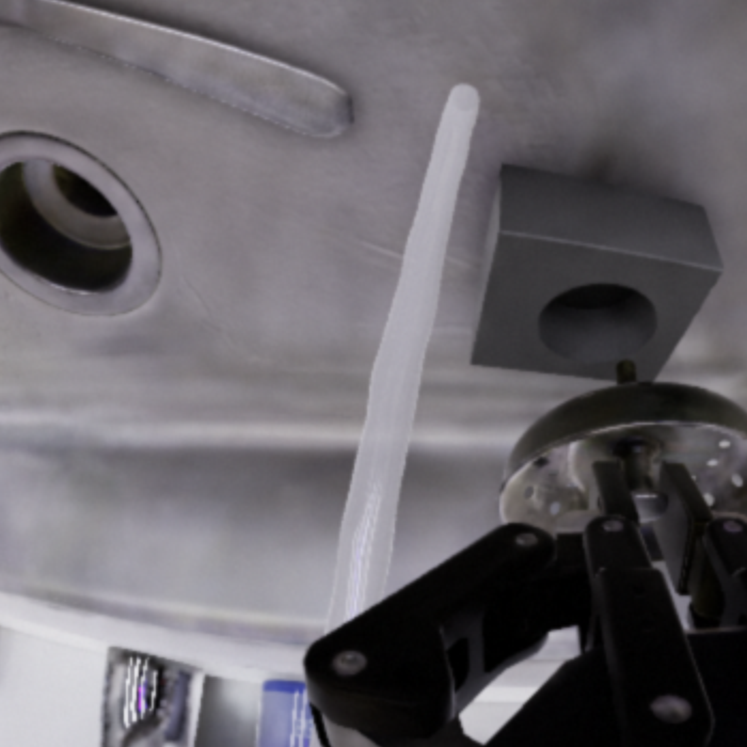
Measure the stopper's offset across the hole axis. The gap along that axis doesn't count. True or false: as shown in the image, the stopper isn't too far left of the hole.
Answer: True
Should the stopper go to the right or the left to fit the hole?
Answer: It should go to the left.
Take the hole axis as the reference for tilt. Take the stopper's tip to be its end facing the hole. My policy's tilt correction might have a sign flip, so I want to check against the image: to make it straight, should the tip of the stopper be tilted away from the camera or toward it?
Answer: The tip should be tilted toward the camera.
